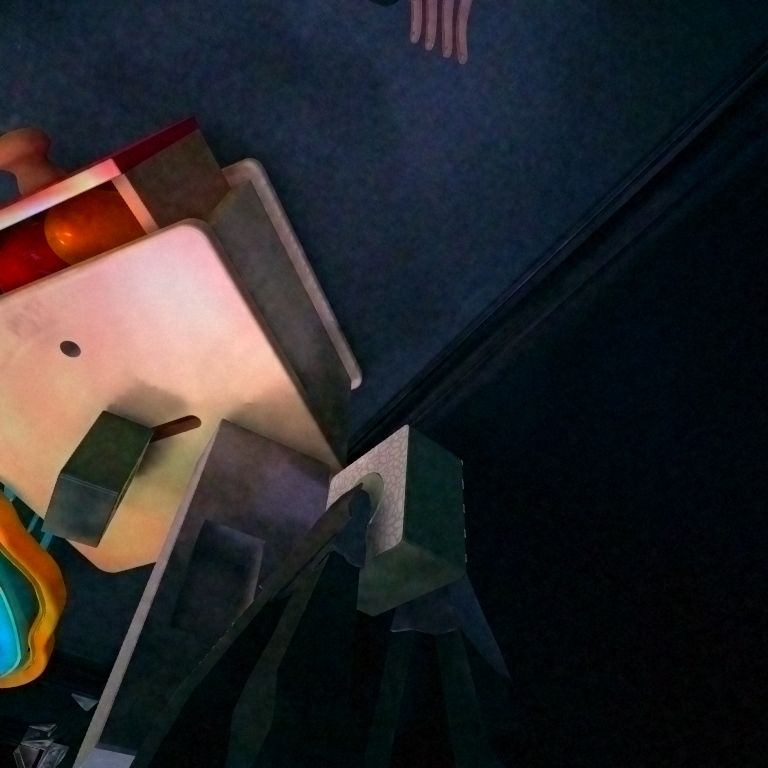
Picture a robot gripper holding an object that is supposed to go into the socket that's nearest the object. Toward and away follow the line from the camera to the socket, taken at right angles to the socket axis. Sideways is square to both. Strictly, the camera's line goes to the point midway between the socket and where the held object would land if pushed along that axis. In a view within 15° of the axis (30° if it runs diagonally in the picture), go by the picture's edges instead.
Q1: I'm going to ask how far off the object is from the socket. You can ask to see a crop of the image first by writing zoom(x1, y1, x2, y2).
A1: zoom(140, 360, 530, 750)
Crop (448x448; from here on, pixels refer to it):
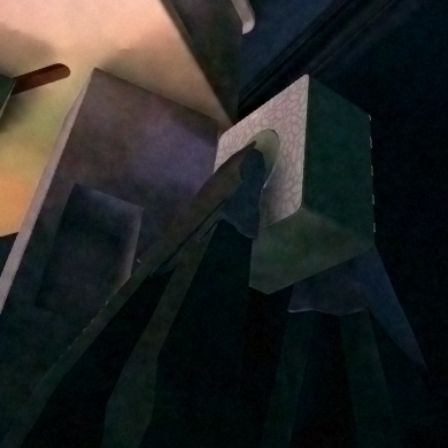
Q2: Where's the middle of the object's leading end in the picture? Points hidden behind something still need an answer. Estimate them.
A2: (241, 211)
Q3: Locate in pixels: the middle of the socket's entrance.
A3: (94, 251)
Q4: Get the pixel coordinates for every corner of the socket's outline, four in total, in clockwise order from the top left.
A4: (73, 182), (144, 207), (118, 331), (30, 305)
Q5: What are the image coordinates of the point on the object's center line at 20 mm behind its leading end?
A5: (291, 182)
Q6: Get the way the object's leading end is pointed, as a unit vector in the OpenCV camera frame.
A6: [-0.64, 0.53, 0.56]
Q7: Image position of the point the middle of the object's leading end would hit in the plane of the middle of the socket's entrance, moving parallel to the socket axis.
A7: (178, 280)
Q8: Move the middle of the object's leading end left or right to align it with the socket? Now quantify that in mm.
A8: Left, 23.8 mm
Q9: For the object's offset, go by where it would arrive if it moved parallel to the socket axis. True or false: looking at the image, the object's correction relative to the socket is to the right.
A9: False
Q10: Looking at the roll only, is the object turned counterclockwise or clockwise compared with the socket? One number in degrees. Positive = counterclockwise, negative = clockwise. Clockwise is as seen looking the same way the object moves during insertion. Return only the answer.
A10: 0.5
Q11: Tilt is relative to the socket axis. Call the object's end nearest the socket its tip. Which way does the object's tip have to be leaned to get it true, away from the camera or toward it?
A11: Toward
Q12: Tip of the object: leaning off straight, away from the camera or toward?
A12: Away
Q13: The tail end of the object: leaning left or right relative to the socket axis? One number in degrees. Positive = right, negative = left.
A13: 11.6
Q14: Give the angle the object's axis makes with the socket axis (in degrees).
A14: 12.6°
